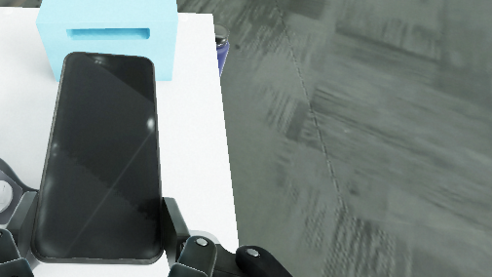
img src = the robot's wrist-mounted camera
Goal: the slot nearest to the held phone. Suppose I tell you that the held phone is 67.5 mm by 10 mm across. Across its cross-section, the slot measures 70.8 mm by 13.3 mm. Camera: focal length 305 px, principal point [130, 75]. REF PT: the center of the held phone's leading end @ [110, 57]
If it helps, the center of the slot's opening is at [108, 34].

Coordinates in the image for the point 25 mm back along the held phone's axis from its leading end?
[108, 83]

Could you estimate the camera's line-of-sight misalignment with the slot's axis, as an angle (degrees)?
43°

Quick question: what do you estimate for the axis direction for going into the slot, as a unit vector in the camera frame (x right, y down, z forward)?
[0.02, -0.77, 0.64]

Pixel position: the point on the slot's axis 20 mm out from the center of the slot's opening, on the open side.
[106, 51]

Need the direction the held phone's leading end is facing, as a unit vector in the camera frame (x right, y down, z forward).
[0.00, -0.78, 0.62]

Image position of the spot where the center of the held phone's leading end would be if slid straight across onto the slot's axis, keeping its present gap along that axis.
[105, 63]

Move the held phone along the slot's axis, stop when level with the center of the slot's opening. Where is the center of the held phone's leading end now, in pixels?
[112, 27]

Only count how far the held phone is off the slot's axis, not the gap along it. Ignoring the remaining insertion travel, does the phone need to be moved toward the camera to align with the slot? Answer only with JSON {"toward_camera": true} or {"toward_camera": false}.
{"toward_camera": false}

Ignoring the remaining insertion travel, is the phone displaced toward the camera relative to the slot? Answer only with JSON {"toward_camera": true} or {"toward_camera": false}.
{"toward_camera": true}

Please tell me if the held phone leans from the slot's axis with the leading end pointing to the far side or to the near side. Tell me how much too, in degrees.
near side, 1°

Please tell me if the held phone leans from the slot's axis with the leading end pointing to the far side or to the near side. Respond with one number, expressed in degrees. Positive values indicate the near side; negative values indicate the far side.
1

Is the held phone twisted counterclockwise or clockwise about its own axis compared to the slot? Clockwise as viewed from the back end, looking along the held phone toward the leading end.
clockwise

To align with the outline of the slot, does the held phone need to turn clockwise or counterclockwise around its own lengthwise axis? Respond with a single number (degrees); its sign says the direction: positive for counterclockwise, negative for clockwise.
8

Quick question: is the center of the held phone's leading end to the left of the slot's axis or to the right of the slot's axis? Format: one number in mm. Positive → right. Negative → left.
3

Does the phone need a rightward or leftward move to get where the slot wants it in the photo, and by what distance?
Leftward, 3 mm
